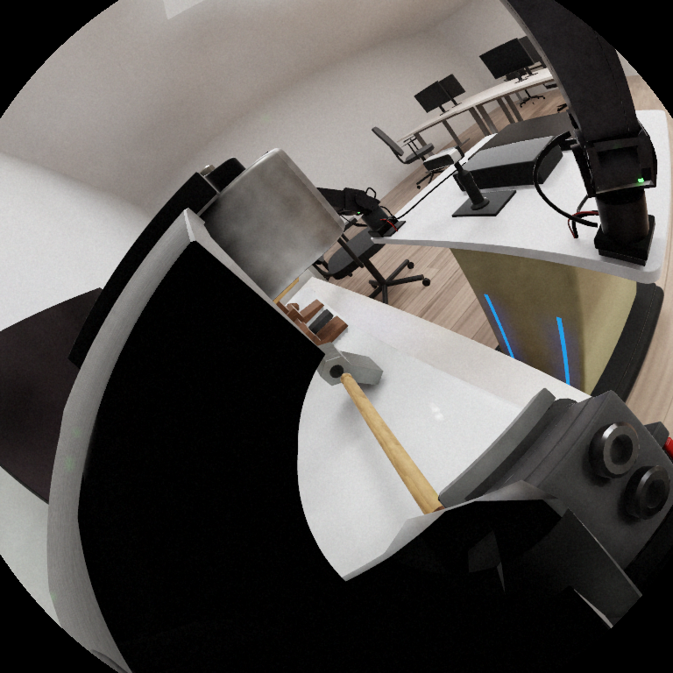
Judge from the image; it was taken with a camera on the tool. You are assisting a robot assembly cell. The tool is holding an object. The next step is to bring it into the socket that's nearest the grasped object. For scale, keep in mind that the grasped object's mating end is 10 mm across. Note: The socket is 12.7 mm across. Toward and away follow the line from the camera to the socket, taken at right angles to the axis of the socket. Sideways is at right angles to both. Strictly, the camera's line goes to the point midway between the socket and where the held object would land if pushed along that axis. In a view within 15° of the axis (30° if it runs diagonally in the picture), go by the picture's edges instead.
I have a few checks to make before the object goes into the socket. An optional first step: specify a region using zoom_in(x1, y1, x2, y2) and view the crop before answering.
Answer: zoom_in(290, 310, 390, 410)
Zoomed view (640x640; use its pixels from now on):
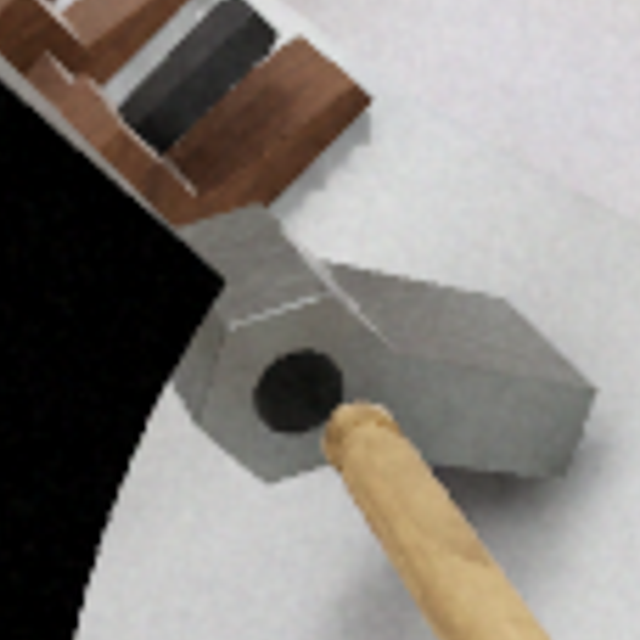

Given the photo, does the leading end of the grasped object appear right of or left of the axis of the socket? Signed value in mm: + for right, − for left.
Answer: 3.2

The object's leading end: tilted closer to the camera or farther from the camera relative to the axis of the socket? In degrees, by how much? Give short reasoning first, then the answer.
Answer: If it were straight, the object would be seen about 34° from end-on
It's seen about 29° from end-on
Its rear end leans 34 - 29 = 5° closer to the camera, so its leading end points farther from the camera
Answer: Farther, 5°

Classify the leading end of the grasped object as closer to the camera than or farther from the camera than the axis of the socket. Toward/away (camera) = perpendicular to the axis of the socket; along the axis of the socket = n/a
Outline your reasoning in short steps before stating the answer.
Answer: Leading end at (349, 422), socket at (299, 392)
Gap along the axis ≈ 5.2 mm
Pushed straight in, it lands at (336, 405)
Its miss has a component of 31.6 px farther from the camera
Scale that way ≈ 6.26 px/mm
Offset = 31.6 / 6.26 = 5.0 mm
Answer: Farther

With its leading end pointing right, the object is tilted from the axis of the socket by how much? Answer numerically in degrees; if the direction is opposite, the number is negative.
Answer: 1

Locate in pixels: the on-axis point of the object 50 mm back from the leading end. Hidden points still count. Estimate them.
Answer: (472, 609)

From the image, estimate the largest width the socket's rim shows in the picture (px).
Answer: 95 px

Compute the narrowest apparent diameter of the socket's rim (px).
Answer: 80 px

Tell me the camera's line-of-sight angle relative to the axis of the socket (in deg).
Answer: 32°

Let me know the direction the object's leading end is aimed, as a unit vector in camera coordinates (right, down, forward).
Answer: [-0.24, -0.28, 0.93]

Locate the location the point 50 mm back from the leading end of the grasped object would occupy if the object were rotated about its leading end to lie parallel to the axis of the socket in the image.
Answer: (496, 627)
